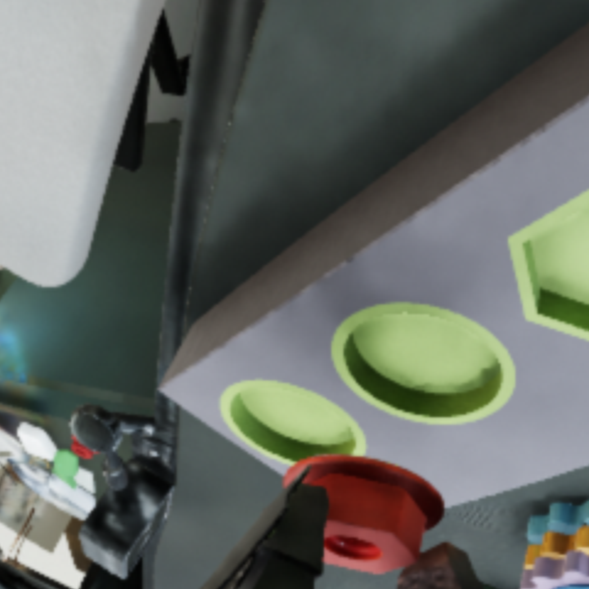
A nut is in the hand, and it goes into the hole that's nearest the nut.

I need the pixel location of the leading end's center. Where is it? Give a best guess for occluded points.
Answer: (364, 494)
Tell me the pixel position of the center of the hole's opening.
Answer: (421, 369)
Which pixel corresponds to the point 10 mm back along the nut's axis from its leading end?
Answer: (355, 536)
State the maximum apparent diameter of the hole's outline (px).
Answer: 162
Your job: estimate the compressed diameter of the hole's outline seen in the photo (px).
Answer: 99
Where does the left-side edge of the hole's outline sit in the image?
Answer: (343, 348)
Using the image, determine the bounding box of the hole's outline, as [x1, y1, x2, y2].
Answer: [344, 313, 502, 417]
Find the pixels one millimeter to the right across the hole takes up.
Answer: 4.2
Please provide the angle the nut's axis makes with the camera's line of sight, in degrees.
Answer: 64
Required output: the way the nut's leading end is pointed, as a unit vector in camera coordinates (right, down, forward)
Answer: [0.20, -0.68, 0.70]
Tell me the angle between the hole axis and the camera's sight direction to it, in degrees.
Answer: 52
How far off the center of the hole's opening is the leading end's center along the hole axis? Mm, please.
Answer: 34.1 mm
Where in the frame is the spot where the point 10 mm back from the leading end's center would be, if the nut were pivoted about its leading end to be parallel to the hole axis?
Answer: (351, 535)
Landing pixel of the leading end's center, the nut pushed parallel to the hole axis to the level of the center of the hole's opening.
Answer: (400, 372)
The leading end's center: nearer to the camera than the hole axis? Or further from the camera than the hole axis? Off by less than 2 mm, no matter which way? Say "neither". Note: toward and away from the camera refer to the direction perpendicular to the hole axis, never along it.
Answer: further
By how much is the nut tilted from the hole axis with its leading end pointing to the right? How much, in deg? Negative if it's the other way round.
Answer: -4
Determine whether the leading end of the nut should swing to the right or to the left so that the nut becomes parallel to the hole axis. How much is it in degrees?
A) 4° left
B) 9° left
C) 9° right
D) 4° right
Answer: D
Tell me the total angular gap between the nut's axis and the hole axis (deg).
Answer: 4
